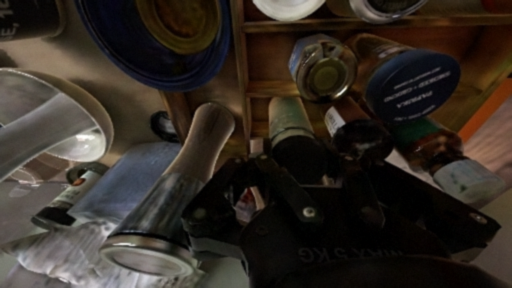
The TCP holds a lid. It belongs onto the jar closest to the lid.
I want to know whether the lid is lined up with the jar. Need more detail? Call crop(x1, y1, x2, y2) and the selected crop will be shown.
crop(240, 120, 340, 220)
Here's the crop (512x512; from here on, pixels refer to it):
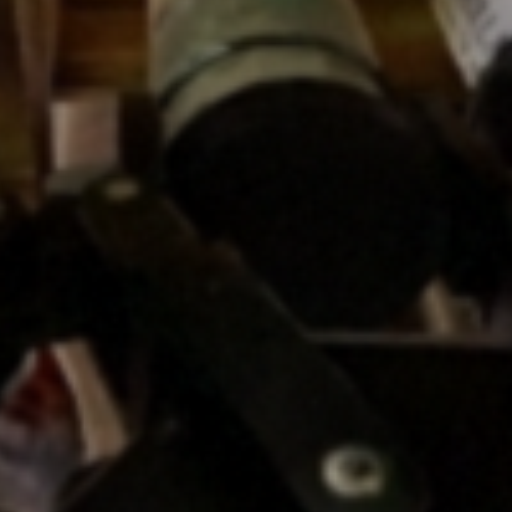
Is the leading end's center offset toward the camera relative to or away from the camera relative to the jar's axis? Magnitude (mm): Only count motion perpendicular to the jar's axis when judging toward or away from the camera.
0 mm
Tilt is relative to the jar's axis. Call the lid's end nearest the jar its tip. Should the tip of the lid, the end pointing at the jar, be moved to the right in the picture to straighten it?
Yes
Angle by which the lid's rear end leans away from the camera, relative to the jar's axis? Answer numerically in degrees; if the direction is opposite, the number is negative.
-10
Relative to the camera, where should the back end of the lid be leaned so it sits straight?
Away from the camera
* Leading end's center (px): (287, 204)
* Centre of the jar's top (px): (277, 172)
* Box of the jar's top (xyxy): [161, 77, 399, 253]
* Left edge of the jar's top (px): (161, 192)
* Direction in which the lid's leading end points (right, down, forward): [0.01, -0.46, 0.89]
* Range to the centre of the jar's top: 16.4 cm
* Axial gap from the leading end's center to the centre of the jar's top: 8 mm
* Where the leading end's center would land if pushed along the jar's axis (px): (281, 173)
